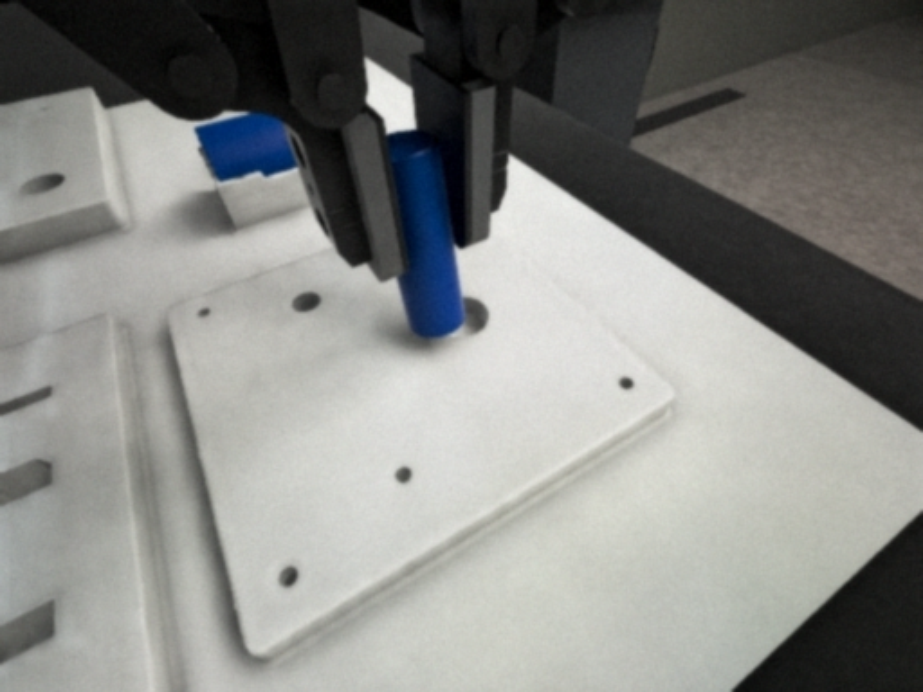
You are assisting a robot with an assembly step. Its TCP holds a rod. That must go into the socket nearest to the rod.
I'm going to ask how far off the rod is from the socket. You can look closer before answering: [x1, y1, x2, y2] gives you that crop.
[210, 100, 570, 460]
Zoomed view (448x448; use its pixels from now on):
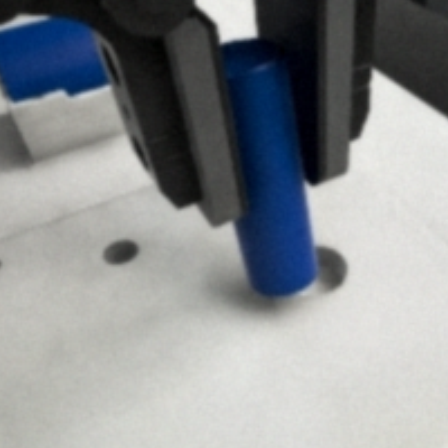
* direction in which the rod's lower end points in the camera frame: [0.12, 0.72, 0.69]
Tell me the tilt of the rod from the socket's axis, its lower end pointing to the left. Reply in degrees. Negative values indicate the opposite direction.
-4
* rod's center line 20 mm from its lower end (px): (267, 200)
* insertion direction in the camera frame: [0.04, 0.67, 0.75]
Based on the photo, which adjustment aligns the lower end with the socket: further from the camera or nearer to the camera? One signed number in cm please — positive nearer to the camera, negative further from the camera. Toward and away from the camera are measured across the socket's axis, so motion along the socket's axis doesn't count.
-0.65
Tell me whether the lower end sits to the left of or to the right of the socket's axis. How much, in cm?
0.68 cm left
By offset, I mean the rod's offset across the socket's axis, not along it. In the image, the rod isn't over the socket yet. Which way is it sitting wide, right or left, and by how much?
Left, 6.8 mm
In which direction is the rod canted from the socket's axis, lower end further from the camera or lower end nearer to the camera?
nearer
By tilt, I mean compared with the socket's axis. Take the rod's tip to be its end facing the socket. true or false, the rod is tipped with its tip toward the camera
true
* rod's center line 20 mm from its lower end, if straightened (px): (275, 204)
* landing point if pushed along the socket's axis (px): (285, 290)
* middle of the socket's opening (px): (311, 269)
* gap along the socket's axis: 0.56 cm
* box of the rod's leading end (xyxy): [248, 252, 318, 298]
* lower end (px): (283, 274)
